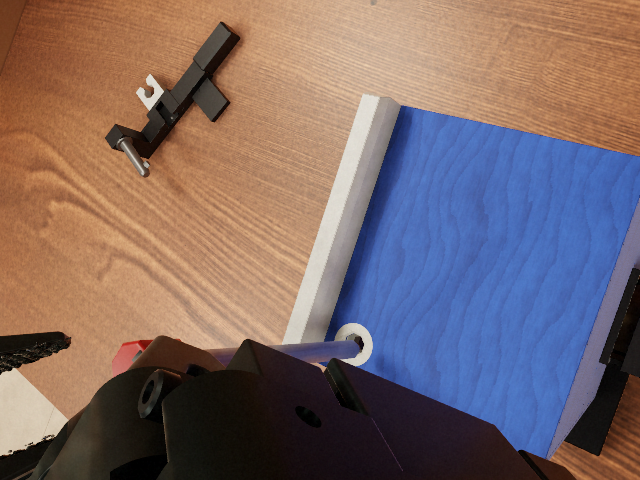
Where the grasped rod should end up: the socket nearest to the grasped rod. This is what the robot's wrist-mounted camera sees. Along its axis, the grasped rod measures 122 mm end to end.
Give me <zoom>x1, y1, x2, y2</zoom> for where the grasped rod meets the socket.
<zoom>310, 270, 420, 380</zoom>
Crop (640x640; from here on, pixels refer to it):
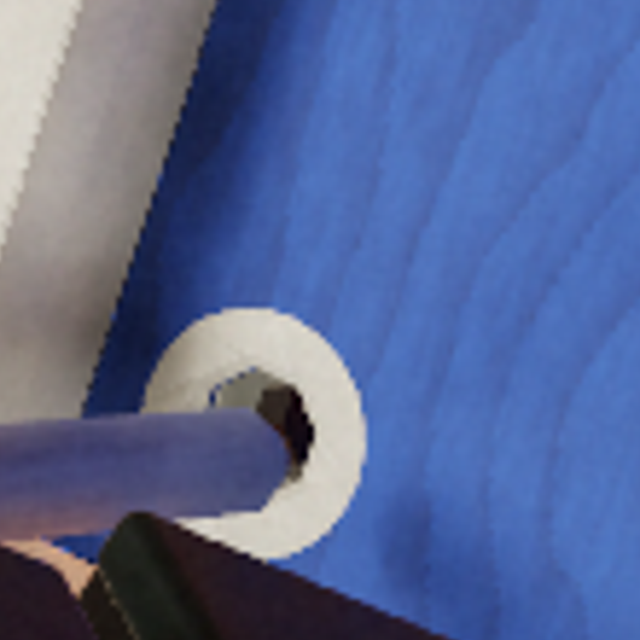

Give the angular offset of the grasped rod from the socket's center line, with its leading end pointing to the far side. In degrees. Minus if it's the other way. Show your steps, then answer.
Leading end at (267, 458)
30 mm back along its center line: (62, 478)
If it were straight, that would be at (56, 487)
The difference has a component of 7.4 px to the near side
At about 14.11 px/mm, that's 7.4 / 14.11 = 0.5 mm
Its tail end leans asin(0.5 / 30) = 1° that way, so its leading end points to the far side
=> 1

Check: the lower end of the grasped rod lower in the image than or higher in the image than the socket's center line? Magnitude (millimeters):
Lower, 1.9 mm

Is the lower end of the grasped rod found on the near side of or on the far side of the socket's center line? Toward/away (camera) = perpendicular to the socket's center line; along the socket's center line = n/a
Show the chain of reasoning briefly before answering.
Leading end at (267, 458), socket at (250, 433)
Gap along the axis ≈ 9.7 mm
Pushed straight in, it lands at (326, 450)
Its miss has a component of 73.3 px to the near side
Scale that way ≈ 12.54 px/mm
Offset = 73.3 / 12.54 = 5.8 mm
=> Near side

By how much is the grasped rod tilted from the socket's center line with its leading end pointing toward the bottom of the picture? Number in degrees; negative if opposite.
1
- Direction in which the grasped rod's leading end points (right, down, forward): [0.47, 0.12, 0.87]
